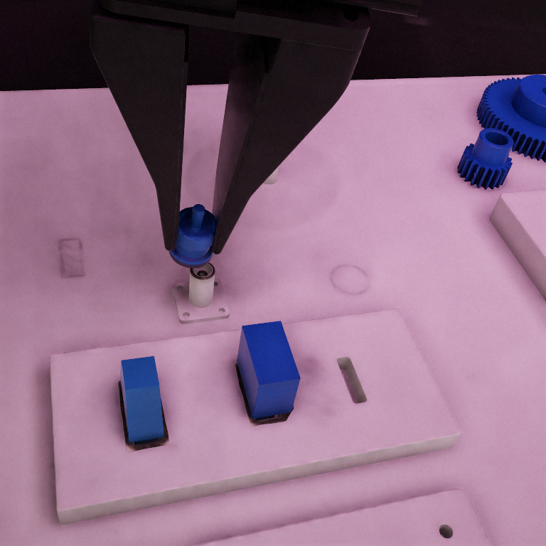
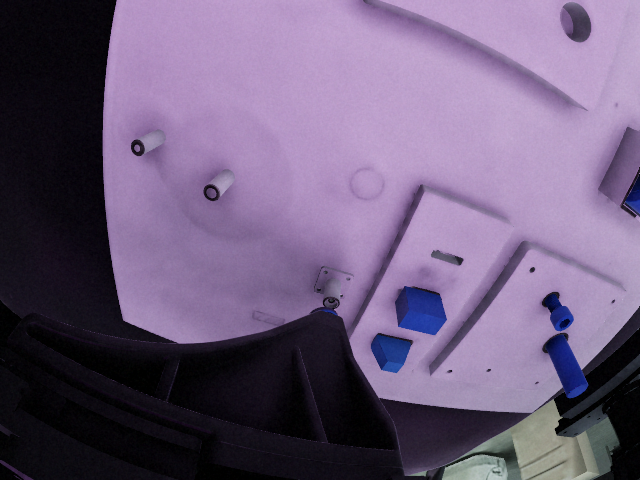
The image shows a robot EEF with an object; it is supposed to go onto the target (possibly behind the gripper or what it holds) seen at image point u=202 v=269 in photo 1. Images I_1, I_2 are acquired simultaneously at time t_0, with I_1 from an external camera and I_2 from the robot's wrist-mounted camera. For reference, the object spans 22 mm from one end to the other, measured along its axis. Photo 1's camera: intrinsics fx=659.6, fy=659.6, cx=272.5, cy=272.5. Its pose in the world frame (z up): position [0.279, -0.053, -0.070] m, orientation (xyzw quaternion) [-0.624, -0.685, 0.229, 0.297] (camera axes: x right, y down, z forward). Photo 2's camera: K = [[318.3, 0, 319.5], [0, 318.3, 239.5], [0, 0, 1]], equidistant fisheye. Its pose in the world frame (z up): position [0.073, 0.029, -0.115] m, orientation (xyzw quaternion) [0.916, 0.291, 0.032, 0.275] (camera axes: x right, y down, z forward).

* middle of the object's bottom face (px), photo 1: (190, 251)
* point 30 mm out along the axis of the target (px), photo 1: (207, 200)
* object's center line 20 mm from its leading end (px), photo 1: (198, 212)
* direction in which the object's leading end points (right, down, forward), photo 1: [-0.21, 0.56, 0.80]
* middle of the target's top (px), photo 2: (331, 303)
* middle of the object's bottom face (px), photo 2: (322, 317)
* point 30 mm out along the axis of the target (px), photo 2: (325, 351)
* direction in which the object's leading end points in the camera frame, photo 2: [-0.08, -0.52, 0.85]
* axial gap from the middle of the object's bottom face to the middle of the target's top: 6.7 mm
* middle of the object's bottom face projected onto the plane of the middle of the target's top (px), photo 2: (324, 307)
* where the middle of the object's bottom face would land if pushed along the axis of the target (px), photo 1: (190, 265)

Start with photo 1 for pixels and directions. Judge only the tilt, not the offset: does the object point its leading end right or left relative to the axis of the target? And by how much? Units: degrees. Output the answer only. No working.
left, 5°

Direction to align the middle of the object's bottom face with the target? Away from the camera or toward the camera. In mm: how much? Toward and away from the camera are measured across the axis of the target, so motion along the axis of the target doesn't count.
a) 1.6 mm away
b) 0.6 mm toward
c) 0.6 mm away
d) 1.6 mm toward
d

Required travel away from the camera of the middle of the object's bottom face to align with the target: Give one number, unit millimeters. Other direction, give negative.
-1.6

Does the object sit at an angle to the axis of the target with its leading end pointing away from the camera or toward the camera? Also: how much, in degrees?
away, 9°

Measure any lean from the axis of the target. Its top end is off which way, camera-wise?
Toward the camera.
